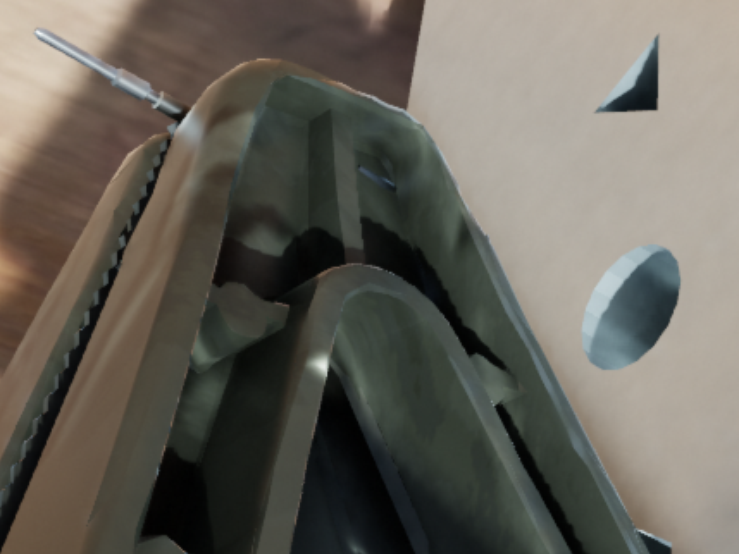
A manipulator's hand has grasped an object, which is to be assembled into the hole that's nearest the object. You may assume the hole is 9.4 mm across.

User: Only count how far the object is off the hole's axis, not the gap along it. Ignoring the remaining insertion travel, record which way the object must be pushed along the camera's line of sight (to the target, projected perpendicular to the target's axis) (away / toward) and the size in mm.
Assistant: Away, 4 mm
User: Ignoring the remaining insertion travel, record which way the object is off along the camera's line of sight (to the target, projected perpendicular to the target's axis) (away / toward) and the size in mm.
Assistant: Toward, 4 mm
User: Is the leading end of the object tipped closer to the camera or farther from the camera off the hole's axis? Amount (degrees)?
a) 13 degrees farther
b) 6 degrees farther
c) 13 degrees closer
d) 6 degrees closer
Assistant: b
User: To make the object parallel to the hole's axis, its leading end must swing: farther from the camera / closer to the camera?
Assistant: closer
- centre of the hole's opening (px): (629, 306)
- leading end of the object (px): (370, 219)
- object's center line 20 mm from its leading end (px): (88, 60)
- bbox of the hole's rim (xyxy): [581, 244, 680, 370]
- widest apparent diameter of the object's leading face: 121 px
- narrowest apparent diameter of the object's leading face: 61 px
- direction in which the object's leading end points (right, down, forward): [0.78, 0.46, 0.42]
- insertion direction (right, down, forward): [0.82, 0.47, 0.33]
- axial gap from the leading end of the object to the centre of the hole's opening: 22 mm
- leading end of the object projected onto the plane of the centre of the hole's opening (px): (638, 369)
